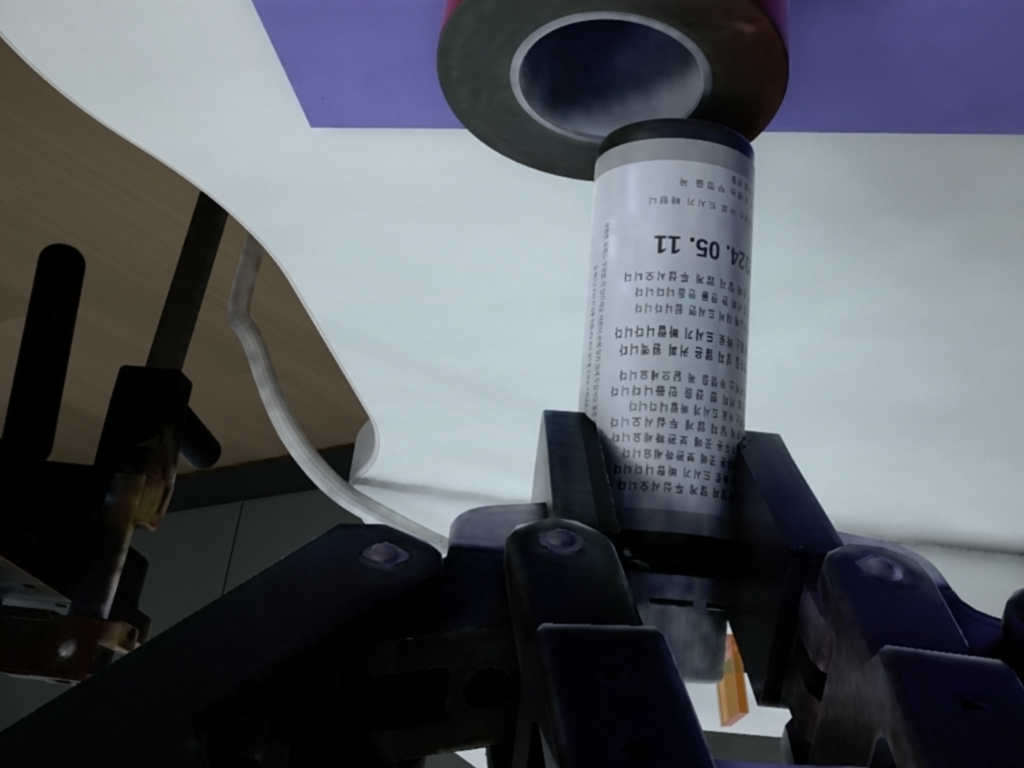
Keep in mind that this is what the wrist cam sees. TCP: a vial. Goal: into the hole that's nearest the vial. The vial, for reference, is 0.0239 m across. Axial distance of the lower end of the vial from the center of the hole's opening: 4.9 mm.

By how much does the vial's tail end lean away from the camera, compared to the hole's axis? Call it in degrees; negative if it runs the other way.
13
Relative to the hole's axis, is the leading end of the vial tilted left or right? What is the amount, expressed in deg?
Left, 1°
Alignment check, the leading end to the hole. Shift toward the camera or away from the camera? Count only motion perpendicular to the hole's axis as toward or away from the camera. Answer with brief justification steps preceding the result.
Leading end at (675, 147), hole at (610, 83)
Gap along the axis ≈ 4.9 mm
Pushed straight in, it lands at (677, 120)
Its miss has a component of 33.2 px away from the camera
Scale that way ≈ 4.26 px/mm
Offset = 33.2 / 4.26 = 7.8 mm
Answer: Toward
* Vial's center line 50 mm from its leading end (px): (657, 475)
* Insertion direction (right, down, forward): [0.11, -0.90, 0.41]
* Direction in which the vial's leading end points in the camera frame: [0.08, -0.98, 0.20]
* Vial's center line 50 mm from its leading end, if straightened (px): (656, 453)
